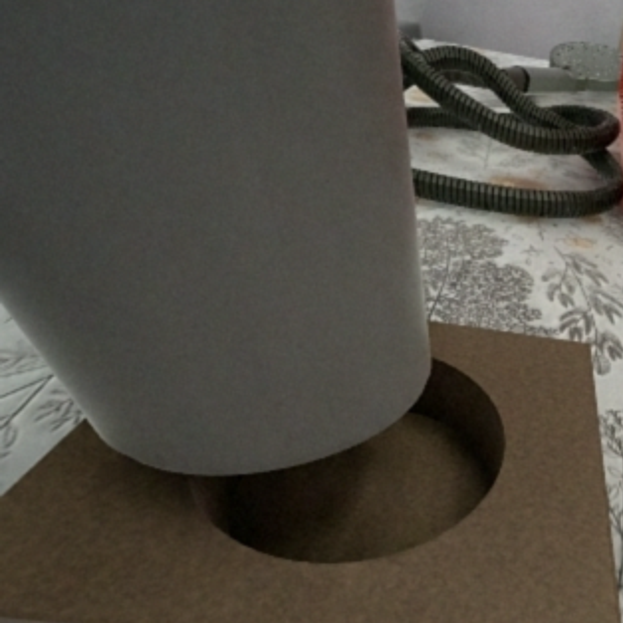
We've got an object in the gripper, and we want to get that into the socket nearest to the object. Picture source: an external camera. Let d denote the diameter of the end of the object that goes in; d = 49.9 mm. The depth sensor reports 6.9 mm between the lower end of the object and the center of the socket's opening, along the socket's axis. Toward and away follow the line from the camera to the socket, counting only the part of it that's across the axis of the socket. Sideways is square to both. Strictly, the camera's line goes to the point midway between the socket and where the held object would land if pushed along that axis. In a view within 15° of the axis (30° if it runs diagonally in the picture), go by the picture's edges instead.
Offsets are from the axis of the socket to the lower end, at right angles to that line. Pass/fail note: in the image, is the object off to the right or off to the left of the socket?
Off to the left

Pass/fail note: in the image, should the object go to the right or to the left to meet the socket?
To the right

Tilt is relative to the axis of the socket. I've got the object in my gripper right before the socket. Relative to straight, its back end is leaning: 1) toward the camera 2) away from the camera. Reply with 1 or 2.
2

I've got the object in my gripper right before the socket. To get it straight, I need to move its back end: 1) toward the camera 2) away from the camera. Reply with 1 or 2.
1

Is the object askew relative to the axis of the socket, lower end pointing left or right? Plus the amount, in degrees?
Right, 2°

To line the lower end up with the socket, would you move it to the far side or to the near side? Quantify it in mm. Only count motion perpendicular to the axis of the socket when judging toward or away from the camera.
Near side, 8.4 mm
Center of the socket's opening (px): (358, 430)
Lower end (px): (283, 380)
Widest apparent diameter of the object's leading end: 330 px
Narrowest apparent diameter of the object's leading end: 145 px
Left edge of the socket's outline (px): (186, 465)
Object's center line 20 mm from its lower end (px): (238, 253)
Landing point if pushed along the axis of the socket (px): (293, 411)
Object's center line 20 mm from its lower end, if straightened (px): (244, 261)
